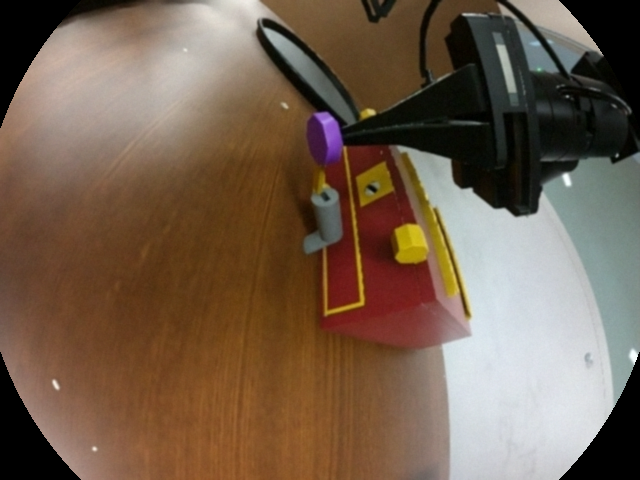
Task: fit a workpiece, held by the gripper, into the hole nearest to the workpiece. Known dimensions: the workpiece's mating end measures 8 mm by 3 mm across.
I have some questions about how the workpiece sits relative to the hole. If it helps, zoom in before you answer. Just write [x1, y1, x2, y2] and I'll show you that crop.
[270, 130, 370, 230]
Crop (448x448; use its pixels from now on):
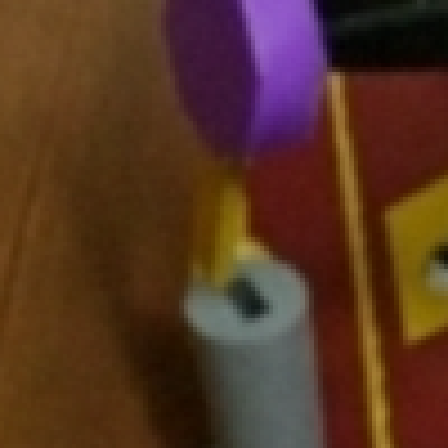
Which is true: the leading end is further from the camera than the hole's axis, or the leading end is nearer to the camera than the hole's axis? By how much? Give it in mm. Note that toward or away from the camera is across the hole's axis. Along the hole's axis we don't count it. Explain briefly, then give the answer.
Leading end at (209, 278), hole at (245, 297)
Gap along the axis ≈ 1.9 mm
Pushed straight in, it lands at (211, 288)
Its miss has a component of 15.2 px further from the camera
Scale that way ≈ 4.71 px/mm
Offset = 15.2 / 4.71 = 3.2 mm
Answer: 3.2 mm further
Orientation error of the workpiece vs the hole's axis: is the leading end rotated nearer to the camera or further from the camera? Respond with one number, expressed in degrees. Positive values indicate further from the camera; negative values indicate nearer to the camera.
+8
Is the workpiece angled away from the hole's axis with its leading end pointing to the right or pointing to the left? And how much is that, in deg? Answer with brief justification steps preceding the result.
Leading end at (209, 278)
30 mm back along its center line: (229, 113)
If it were straight, that would be at (173, 100)
The difference has a component of 52.5 px to the right
At about 8.27 px/mm, that's 52.5 / 8.27 = 6.3 mm
Its rear end leans asin(6.3 / 30) = 12° that way, so its leading end points to the left
Answer: 12° left
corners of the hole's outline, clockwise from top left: (218, 285), (244, 274), (273, 310), (246, 322)
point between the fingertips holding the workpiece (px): (280, 40)
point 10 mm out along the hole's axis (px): (236, 243)
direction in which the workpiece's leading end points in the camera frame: [-0.09, 0.51, 0.86]
